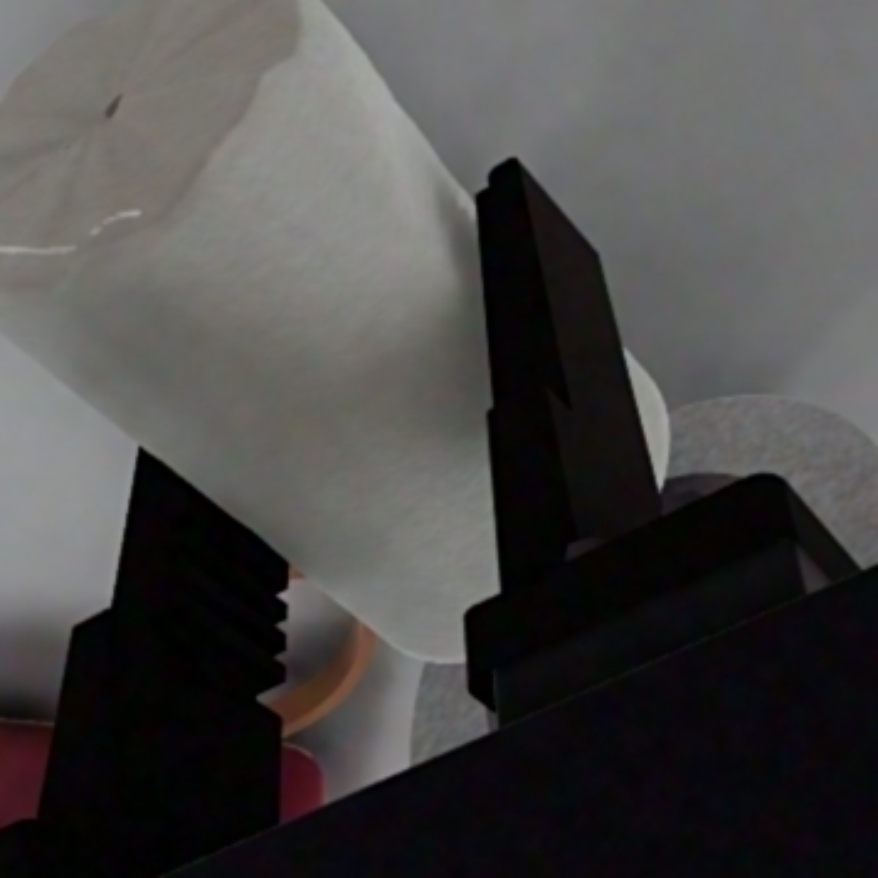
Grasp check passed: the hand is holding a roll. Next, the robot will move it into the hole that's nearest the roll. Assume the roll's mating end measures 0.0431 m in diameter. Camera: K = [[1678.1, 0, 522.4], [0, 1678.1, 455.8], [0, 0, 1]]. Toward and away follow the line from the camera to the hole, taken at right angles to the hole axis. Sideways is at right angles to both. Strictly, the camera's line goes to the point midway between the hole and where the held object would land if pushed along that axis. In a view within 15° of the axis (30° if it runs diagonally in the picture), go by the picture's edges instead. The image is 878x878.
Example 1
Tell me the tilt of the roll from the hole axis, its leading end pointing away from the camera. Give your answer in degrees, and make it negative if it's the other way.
+5
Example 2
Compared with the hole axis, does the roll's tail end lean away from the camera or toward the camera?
toward
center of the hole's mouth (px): (637, 627)
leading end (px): (511, 501)
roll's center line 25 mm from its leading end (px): (381, 377)
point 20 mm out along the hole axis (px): (545, 538)
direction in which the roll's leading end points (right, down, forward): [0.55, 0.55, 0.63]
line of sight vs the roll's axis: 50 deg
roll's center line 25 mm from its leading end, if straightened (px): (374, 369)
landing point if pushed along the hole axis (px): (640, 625)
